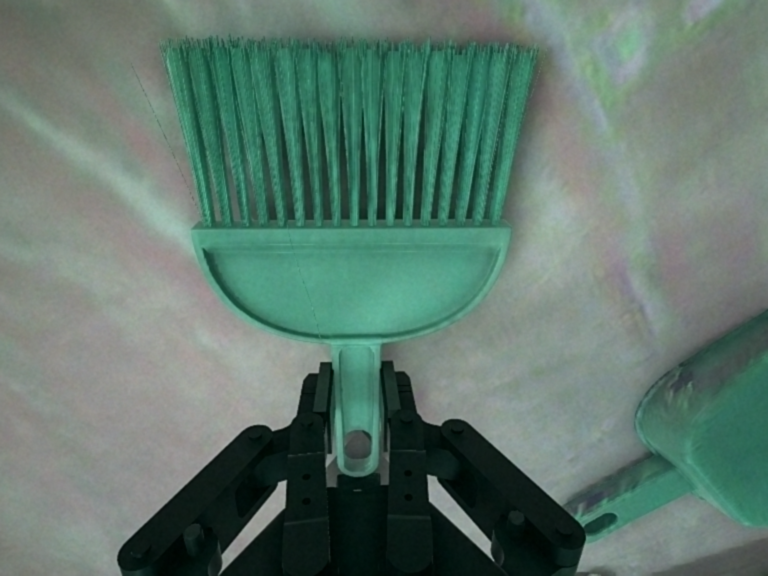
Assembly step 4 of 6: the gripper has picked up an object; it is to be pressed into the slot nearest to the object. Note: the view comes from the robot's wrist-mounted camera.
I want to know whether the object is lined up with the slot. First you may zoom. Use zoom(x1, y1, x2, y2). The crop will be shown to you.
zoom(280, 370, 440, 530)
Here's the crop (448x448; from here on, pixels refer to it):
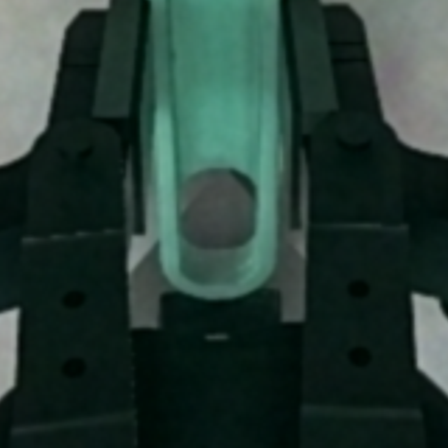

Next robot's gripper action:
Shift the object 5.1 mm nearer to the camera. Then guide it straight in.
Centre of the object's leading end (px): [219, 282]
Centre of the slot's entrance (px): [220, 312]
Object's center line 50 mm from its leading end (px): [216, 69]
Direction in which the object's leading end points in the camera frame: [-0.01, 0.90, 0.44]
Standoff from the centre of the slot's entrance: 1.8 mm
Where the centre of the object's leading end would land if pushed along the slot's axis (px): [219, 289]
